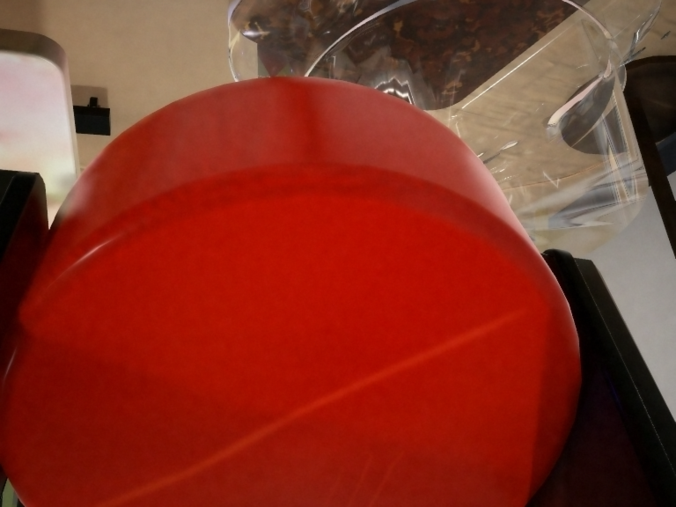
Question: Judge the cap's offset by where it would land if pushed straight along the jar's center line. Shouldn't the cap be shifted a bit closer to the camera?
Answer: No

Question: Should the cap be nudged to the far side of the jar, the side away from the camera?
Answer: Yes

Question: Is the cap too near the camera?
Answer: Yes

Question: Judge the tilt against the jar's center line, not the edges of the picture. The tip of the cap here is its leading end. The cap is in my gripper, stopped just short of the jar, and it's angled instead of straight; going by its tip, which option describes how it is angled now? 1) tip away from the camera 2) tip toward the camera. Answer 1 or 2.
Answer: 1

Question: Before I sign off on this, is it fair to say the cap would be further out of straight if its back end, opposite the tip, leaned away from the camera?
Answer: No

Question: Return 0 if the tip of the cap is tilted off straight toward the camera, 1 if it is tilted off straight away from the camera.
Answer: 1

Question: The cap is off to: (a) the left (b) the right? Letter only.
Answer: a

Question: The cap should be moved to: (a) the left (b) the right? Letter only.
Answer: b

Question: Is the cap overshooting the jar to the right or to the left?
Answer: left

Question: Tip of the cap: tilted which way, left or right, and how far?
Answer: 7° to the left
